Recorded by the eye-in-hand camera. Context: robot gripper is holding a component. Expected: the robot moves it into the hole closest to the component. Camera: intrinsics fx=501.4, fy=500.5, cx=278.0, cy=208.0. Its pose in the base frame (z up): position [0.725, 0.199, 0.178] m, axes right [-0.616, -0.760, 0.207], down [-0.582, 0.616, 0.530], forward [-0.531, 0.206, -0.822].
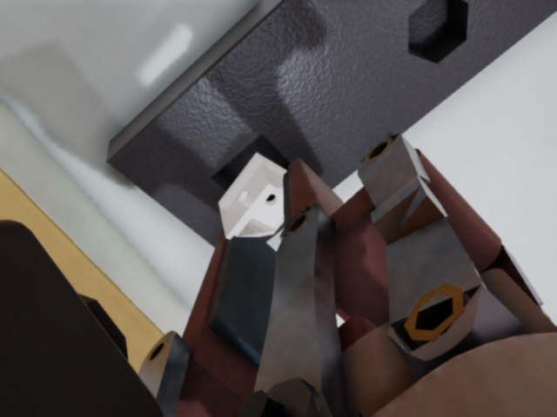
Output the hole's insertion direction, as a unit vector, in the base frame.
[0.00, 0.00, -1.00]

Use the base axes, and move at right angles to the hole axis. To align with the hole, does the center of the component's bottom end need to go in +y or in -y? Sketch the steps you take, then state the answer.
Move right ≈ 0.0 mm, along [-0.39, -0.92, 0.00]
Move away from the camera ≈ -3.5 mm, along [-0.92, 0.39, 0.00]
y: 0.0 × -0.92 + -3.5 × 0.39 = -1.4 mm
=> -y

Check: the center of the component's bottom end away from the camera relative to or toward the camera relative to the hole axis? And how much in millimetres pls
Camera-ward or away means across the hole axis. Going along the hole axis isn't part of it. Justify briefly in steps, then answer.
Leading end at (264, 193), hole at (258, 178)
Gap along the axis ≈ 4.5 mm
Pushed straight in, it lands at (262, 186)
Its miss has a component of 9.0 px away from the camera
Scale that way ≈ 2.6 px/mm
Offset = 9.0 / 2.6 = 3.5 mm
=> away, 3.5 mm

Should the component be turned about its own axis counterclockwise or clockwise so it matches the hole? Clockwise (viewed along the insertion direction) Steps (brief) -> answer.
Across its leading end, its midline runs from (245, 216) to (283, 168)
Matched to the hole, that would run from (240, 213) to (289, 172)
So it's rolled about 13° counterclockwise
=> clockwise

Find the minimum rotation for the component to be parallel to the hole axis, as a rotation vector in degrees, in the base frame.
[0, 0, 0]

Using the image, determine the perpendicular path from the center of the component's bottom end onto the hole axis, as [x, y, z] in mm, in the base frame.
[3.2, -1.3, 0.0]

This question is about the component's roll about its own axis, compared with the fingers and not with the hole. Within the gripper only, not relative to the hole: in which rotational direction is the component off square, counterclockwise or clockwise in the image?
Counterclockwise

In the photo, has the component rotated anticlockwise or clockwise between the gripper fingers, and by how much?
It has rotated 9° anticlockwise between the fingers.

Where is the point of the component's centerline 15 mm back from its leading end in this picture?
(273, 218)

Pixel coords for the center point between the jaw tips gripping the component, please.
(282, 219)

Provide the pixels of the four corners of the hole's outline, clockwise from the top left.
(210, 177), (261, 133), (304, 178), (256, 218)

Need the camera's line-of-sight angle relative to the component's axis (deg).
33 deg

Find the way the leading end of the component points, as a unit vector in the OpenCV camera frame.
[-0.21, -0.53, 0.82]
